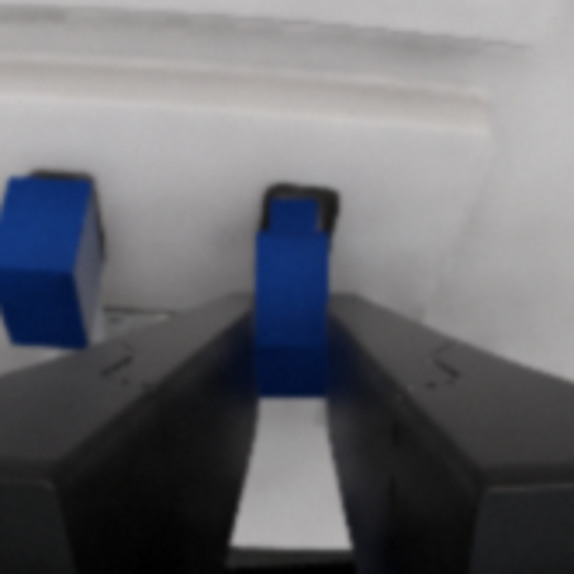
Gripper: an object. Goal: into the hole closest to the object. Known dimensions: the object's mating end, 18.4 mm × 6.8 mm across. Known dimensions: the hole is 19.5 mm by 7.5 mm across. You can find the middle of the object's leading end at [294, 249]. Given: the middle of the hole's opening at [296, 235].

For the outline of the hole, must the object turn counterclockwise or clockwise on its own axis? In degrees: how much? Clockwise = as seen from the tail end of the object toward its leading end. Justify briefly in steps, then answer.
Across its leading end, its midline runs from [272, 249] to [316, 249]
Matched to the hole, that would run from [272, 247] to [316, 250]
So it's rolled about 6° counterclockwise
Final answer: 6 degrees clockwise
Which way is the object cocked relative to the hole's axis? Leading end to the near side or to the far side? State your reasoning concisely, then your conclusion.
Leading end at [294, 249]
20 mm back along its center line: [292, 339]
If it were straight, that would be at [293, 363]
The difference has a component of 19.9 px to the near side
At about 3.67 px/mm, that's 19.9 / 3.67 = 5.4 mm
Its tail end leans asin(5.4 / 20) = 16° that way, so its leading end points to the far side
Final answer: far side
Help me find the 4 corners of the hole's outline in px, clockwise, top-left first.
[277, 192], [328, 195], [313, 273], [268, 270]
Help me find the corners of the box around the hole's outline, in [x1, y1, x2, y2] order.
[268, 192, 328, 273]
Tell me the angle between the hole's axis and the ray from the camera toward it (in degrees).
52
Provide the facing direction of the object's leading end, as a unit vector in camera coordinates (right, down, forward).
[-0.05, -0.59, 0.81]
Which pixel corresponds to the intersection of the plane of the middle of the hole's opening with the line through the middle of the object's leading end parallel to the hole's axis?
[294, 235]
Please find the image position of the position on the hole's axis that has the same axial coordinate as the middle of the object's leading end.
[296, 248]
